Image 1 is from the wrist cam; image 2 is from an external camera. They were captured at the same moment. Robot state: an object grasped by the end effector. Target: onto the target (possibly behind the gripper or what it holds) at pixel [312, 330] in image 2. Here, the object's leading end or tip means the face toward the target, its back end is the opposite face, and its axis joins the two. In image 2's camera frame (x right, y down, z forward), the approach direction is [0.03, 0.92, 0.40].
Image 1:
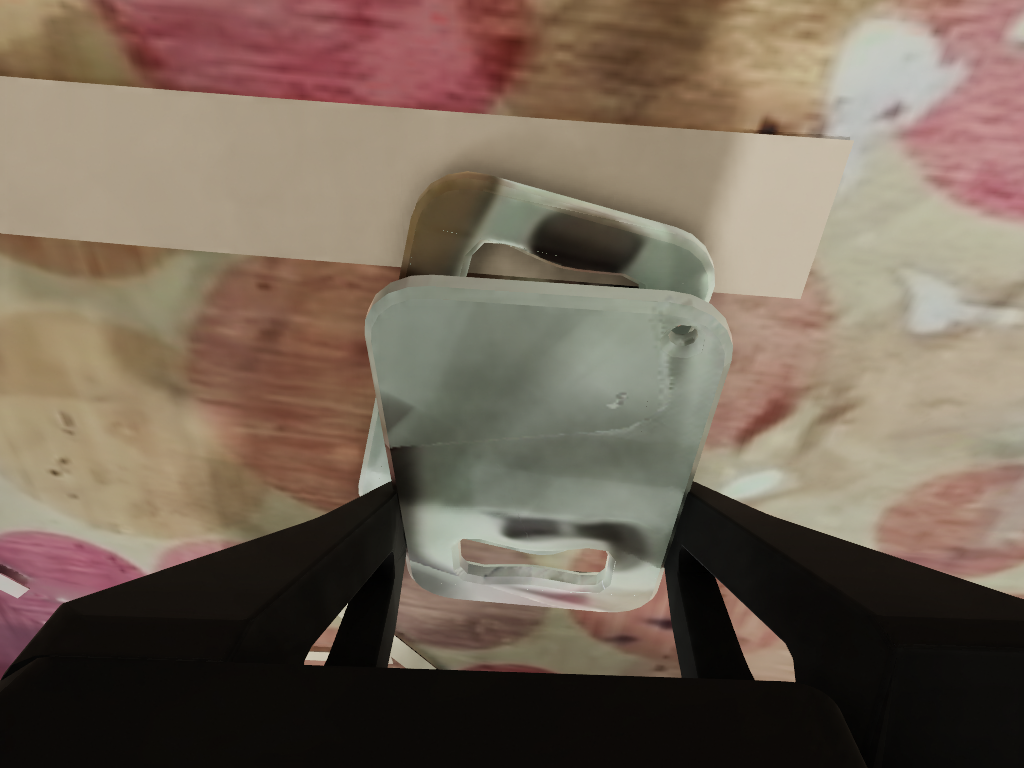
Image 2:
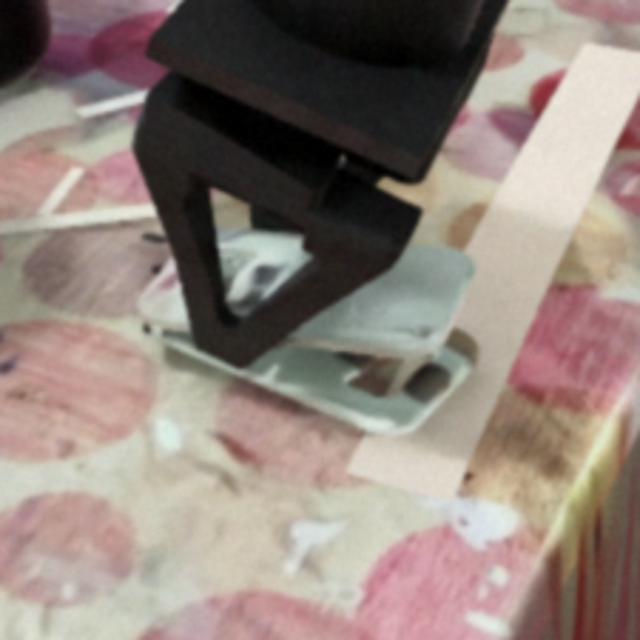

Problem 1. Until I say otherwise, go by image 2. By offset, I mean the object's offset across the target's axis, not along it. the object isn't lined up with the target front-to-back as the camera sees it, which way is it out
forward, toward the camera

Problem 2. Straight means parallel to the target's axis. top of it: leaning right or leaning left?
left

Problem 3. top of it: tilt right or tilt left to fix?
right

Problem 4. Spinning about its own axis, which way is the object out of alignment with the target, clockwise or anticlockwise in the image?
It's out anticlockwise.

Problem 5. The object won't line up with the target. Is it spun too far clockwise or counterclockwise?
It's spun 13° too far counterclockwise.

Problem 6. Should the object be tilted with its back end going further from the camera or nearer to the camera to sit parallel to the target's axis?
Nearer
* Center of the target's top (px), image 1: (512, 407)
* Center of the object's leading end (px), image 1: (538, 470)
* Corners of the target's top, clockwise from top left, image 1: (418, 163), (739, 250), (573, 567), (352, 518)
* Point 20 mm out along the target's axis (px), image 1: (503, 490)
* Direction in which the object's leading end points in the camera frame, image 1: [0.09, -0.74, 0.67]
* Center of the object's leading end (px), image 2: (306, 295)
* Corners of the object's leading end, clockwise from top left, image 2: (197, 235), (484, 263), (436, 365), (127, 326)
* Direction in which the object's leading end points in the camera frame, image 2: [0.15, 0.93, 0.33]
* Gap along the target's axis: 15.0 mm
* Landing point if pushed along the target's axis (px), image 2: (305, 341)
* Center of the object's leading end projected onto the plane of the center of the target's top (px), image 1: (542, 409)
